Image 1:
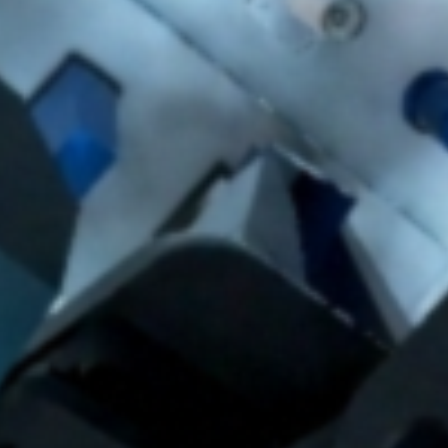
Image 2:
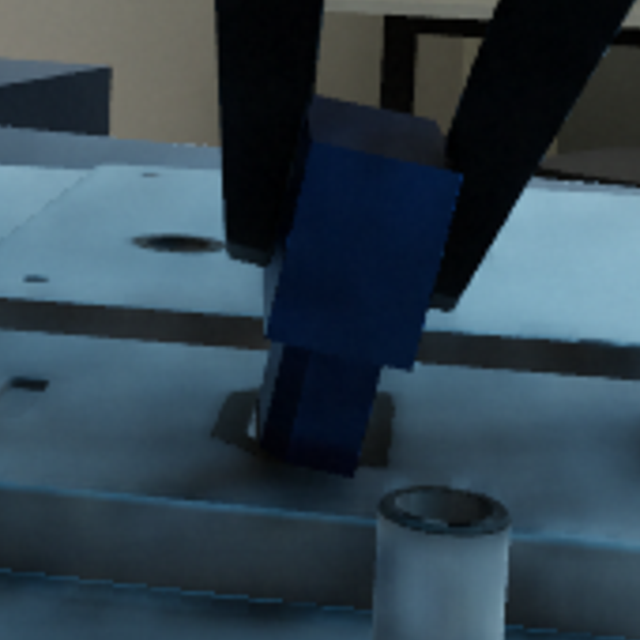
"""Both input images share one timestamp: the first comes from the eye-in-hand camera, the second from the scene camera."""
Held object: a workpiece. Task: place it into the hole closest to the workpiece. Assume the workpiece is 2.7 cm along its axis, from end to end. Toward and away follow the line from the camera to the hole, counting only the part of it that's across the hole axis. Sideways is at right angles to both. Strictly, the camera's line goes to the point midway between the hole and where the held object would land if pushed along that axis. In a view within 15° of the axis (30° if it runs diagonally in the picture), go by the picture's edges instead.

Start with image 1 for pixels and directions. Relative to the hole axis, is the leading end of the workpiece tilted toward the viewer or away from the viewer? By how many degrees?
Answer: away, 11°
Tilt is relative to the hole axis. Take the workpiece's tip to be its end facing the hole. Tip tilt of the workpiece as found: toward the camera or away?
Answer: As found, the tip is tilted 11° away from the camera.
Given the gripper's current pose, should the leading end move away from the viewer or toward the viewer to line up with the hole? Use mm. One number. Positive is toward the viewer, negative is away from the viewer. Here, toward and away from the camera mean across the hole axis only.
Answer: -2.6
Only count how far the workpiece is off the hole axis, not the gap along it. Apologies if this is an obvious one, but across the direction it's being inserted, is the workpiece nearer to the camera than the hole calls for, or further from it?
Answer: nearer
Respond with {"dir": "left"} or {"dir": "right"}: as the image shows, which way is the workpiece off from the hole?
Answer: {"dir": "right"}
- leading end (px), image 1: (245, 190)
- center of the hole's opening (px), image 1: (206, 228)
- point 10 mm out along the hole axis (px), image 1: (226, 254)
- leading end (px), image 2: (303, 430)
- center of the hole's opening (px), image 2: (305, 420)
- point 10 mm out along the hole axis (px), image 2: (311, 312)
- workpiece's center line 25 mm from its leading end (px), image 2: (372, 149)
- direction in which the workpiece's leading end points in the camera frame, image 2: [-0.19, 0.96, 0.22]
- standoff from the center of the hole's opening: 2.0 mm
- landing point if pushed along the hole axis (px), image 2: (302, 453)
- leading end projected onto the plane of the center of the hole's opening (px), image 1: (240, 186)
